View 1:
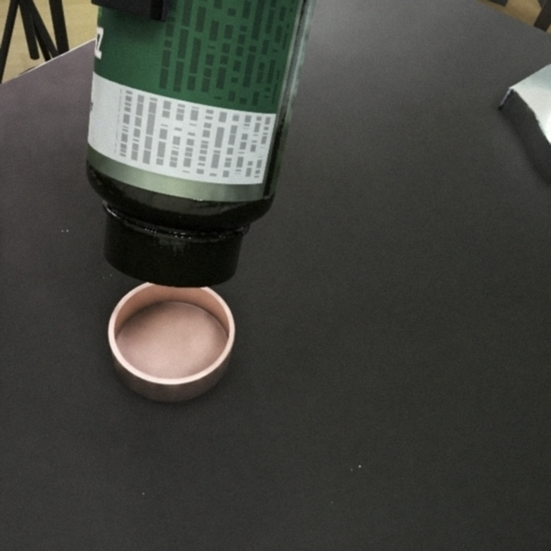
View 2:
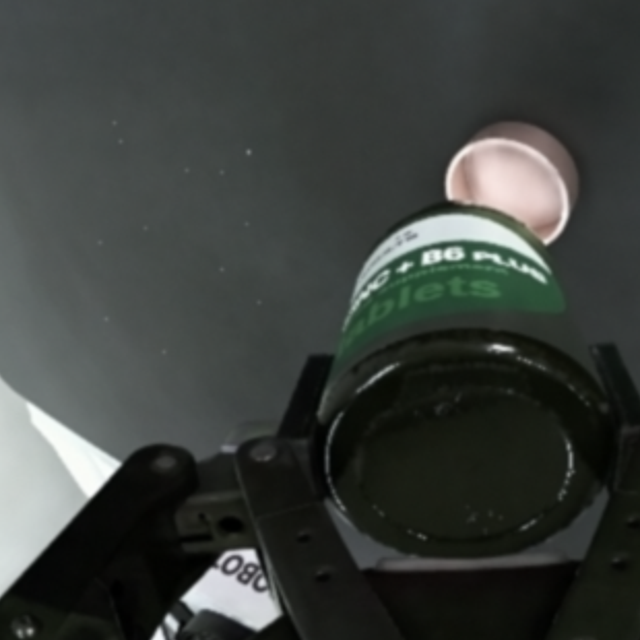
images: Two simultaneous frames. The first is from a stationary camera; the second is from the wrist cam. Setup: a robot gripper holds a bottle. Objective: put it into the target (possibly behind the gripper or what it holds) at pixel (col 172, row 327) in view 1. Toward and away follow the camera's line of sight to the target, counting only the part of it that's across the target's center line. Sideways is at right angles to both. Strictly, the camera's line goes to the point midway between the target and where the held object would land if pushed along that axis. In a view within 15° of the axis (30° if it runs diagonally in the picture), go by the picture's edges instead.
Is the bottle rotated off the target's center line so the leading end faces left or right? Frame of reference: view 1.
Left

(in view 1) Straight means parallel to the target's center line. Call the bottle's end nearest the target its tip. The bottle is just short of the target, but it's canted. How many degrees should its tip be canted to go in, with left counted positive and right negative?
-8°

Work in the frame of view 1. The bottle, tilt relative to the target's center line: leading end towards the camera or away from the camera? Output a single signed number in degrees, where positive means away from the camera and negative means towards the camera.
-28

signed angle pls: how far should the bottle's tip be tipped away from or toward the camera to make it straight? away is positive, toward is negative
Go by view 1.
+28°
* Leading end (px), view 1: [171, 258]
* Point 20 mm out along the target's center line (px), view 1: [172, 301]
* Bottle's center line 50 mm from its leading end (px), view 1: [191, 120]
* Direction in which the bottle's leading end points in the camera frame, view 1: [-0.20, 0.90, 0.39]
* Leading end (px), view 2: [457, 263]
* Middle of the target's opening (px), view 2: [505, 198]
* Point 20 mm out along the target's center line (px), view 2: [487, 223]
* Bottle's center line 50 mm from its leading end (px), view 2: [460, 330]
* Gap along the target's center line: 0.0473 m
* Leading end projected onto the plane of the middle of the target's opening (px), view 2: [504, 197]
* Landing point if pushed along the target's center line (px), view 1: [171, 328]

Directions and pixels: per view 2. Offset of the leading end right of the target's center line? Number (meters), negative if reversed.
-0.0005

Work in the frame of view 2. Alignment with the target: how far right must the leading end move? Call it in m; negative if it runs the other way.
0.0005

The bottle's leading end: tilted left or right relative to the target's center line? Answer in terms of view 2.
Left
